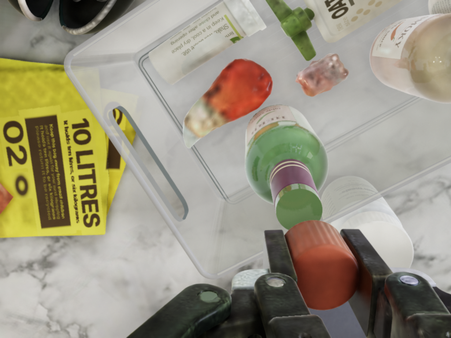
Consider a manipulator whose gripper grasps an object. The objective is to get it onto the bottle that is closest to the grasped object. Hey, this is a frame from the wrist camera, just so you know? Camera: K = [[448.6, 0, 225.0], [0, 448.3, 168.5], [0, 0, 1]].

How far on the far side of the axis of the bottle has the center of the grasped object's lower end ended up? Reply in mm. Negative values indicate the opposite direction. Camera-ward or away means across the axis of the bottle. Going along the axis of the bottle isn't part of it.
1.8

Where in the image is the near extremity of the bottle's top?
(293, 189)

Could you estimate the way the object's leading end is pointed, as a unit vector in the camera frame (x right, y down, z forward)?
[0.00, -0.26, 0.97]

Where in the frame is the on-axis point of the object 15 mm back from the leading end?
(319, 269)

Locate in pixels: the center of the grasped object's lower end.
(311, 250)

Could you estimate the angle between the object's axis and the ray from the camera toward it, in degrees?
27

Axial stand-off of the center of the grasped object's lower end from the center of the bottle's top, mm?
35.7 mm

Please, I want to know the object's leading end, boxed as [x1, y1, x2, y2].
[279, 219, 344, 279]

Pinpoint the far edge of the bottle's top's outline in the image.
(305, 231)

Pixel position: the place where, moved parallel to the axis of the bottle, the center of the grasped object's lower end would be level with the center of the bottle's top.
(301, 214)

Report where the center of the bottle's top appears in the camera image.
(299, 210)
